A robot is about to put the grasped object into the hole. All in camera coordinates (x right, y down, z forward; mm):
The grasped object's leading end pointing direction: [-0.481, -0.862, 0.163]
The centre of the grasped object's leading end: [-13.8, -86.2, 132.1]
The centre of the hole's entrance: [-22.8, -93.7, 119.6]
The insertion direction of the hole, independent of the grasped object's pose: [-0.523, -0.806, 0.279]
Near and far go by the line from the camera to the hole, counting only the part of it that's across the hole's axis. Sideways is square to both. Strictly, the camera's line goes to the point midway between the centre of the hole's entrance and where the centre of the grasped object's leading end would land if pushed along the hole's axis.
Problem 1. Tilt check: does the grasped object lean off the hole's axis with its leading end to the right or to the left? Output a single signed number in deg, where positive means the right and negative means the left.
6
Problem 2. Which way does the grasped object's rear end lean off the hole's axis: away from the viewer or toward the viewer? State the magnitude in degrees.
5 deg away
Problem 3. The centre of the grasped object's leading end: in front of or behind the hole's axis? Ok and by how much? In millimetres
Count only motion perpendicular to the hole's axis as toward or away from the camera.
15.4 mm behind
